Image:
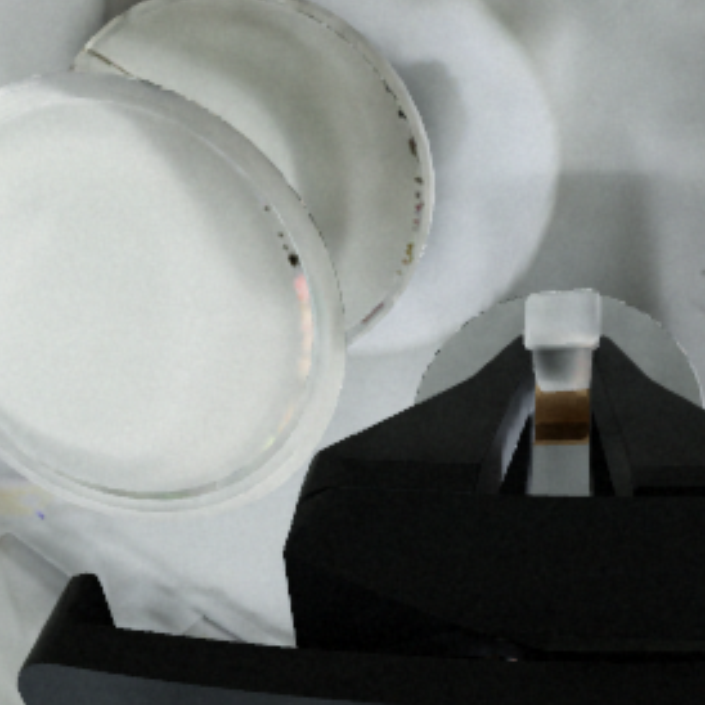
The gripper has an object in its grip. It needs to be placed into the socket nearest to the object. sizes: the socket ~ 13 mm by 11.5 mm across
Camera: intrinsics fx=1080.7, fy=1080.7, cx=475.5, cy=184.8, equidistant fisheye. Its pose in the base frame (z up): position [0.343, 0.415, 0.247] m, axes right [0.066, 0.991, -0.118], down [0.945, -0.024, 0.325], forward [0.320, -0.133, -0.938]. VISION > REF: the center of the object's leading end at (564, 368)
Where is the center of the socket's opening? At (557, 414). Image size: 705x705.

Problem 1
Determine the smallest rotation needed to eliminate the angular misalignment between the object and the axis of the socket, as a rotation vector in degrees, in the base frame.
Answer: [1, -9, 1]
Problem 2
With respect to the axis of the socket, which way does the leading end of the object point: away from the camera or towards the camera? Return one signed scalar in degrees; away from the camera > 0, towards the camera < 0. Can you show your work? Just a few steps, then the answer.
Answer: If it were straight, the object would be seen about 28° from end-on
It's seen about 18° from end-on
Its tail end leans 28 - 18 = 10° towards the camera, so its leading end points away from the camera
So: 10
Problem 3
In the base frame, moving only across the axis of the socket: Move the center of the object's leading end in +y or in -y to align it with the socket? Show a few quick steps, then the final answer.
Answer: Move right ≈ -2.4 mm, along [-0.07, 0.99, -0.11]
Move away from the camera ≈ -0.4 mm, along [-0.55, -0.13, -0.82]
y: -2.4 × 0.99 + -0.4 × -0.13 = -2.3 mm
So: -y
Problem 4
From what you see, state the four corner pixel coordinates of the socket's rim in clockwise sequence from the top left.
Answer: (525, 389), (590, 388), (589, 440), (524, 441)
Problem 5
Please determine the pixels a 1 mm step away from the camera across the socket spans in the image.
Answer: 4.5
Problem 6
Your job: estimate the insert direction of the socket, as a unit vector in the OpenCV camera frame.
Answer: [0.12, 0.60, 0.79]
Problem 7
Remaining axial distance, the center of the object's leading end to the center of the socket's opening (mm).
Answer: 18.5 mm
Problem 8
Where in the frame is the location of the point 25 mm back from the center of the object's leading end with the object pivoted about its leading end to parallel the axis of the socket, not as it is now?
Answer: (556, 299)
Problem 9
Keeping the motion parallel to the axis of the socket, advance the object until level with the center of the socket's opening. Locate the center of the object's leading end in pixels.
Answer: (569, 411)
